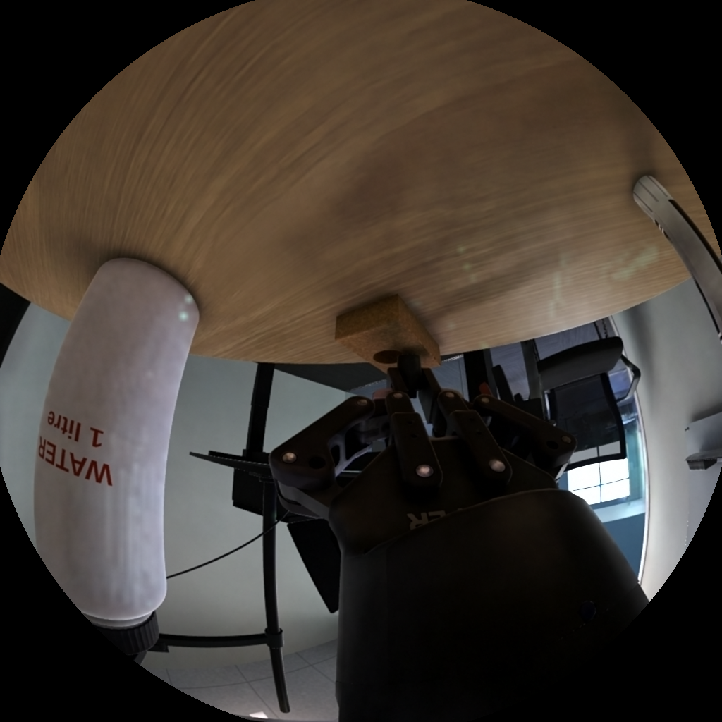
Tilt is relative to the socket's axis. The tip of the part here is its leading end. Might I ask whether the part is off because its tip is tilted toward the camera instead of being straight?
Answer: Yes
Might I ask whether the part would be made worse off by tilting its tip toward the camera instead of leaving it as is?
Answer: Yes
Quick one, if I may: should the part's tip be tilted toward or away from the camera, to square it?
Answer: Away
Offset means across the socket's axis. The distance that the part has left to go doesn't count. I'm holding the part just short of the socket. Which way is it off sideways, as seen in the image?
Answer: Right.
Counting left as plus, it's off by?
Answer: -14 mm
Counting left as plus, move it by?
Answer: 14 mm
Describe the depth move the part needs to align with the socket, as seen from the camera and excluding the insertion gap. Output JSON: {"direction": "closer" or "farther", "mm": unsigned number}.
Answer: {"direction": "farther", "mm": 7}
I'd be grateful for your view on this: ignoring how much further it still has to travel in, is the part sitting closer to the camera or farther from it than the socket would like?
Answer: closer
